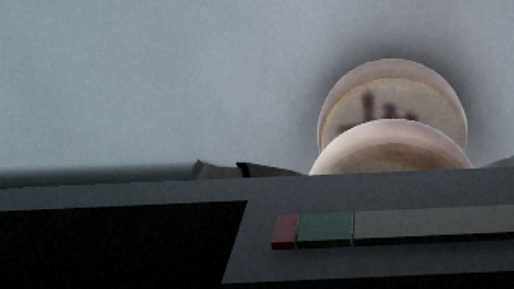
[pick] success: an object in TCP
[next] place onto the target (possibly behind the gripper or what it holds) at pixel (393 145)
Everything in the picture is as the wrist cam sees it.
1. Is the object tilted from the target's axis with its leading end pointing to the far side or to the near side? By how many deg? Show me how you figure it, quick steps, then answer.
Leading end at (392, 195)
10 mm back along its center line: (393, 225)
If it were straight, that would be at (393, 227)
The difference has a component of 1.6 px to the near side
At about 6.2 px/mm, that's 1.6 / 6.2 = 0.3 mm
Its rear end leans asin(0.3 / 10) = 2° that way, so its leading end points to the far side
Answer: far side, 2°

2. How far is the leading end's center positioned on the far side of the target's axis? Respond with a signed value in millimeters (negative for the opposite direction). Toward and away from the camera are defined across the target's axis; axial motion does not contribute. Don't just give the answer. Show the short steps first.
Leading end at (392, 195), target at (393, 145)
Gap along the axis ≈ 26.4 mm
Pushed straight on, it lands at (389, 125)
Its miss has a component of 20.5 px to the near side
Scale that way ≈ 5.27 px/mm
Offset = 20.5 / 5.27 = 3.9 mm
Answer: -3.9

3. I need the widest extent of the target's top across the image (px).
148 px

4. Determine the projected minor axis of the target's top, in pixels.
133 px

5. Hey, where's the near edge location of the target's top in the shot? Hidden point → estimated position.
(390, 76)

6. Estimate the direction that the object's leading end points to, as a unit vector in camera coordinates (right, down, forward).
[-0.03, -0.33, 0.94]

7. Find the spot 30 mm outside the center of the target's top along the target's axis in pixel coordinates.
(396, 229)

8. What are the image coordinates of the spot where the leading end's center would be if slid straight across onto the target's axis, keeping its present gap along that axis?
(396, 218)
